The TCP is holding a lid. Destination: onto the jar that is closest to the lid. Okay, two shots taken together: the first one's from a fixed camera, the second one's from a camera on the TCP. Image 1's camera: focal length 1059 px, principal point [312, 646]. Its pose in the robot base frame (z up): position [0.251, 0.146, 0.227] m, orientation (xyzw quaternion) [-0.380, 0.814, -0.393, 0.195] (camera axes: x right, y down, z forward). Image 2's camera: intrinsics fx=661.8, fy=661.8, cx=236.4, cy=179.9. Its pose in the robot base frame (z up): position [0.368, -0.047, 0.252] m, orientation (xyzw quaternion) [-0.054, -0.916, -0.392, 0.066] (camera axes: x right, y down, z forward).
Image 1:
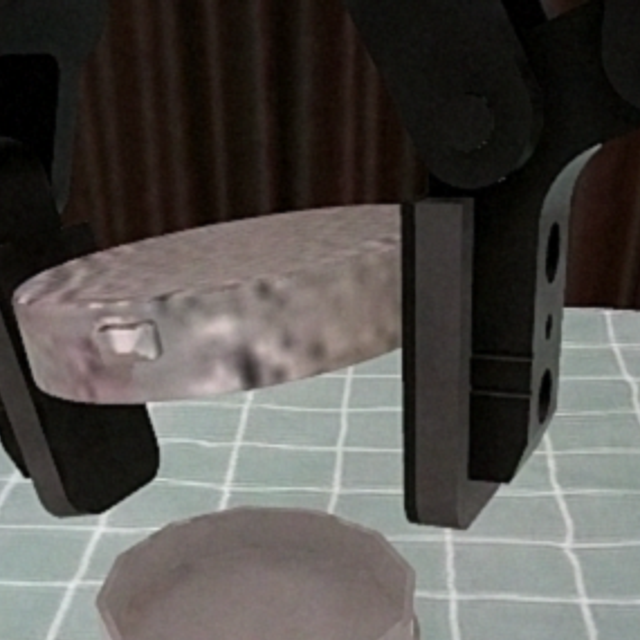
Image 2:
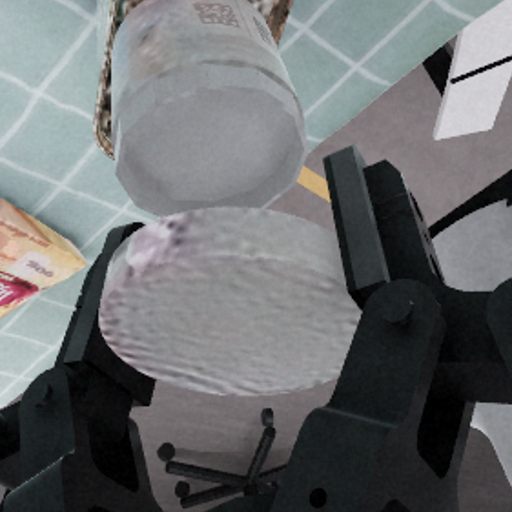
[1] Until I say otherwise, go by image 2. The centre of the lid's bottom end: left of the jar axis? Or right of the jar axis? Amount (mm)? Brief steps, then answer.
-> Leading end at [238, 290], jar at [214, 162]
Gap along the axis ≈ 39.0 mm
Pushed straight on, it lands at [212, 160]
Its miss has a component of 1.2 px left
Scale that way ≈ 4.02 px/mm
Offset = 1.2 / 4.02 = 0.3 mm
So: left, 0.3 mm
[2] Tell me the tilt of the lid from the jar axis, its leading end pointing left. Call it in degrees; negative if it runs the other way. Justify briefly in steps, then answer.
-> Leading end at [238, 290]
10 mm back along its center line: [236, 333]
If it were straight, that would be at [246, 332]
The difference has a component of 10.4 px left
At about 5.05 px/mm, that's 10.4 / 5.05 = 2.1 mm
Its back end leans asin(2.1 / 10) = 12° that way, so its leading end points right
So: -12
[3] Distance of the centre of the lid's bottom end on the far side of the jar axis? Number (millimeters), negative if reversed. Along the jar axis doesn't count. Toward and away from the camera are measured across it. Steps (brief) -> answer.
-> Image 2: leading end at [238, 290], jar at [214, 162]
Image 1: leading end at [244, 336], jar at [257, 586]
Let g be the gap along the axis, d the offset away from image 2's camera, and s the offset to the right in image 2
s ≈ -0.3 mm
In image 2 it looks 27.2 mm out along the axis: 0.71 g + 0.71 d = 27.2
In image 1 it looks 32.5 mm out along the axis: 0.82 g - 0.36 d - 0.44 s = 32.5
Solving: g = 39.1 mm, d = -0.8 mm
So: -0.8
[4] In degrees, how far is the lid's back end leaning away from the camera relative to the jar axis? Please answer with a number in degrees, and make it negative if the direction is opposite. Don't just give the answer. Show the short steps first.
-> Leading end at [238, 290]
10 mm back along its center line: [236, 333]
If it were straight, that would be at [246, 332]
The difference has a component of 0.0 px toward the camera
At about 2.61 px/mm, that's 0.0 / 2.61 = 0.0 mm
Its back end leans asin(0.0 / 10) = 0° that way
So: 0
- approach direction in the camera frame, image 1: [0.02, 0.79, 0.61]
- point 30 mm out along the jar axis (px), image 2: [233, 257]
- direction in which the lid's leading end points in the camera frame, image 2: [0.04, -0.74, 0.68]
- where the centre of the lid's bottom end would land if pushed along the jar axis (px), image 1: [258, 584]
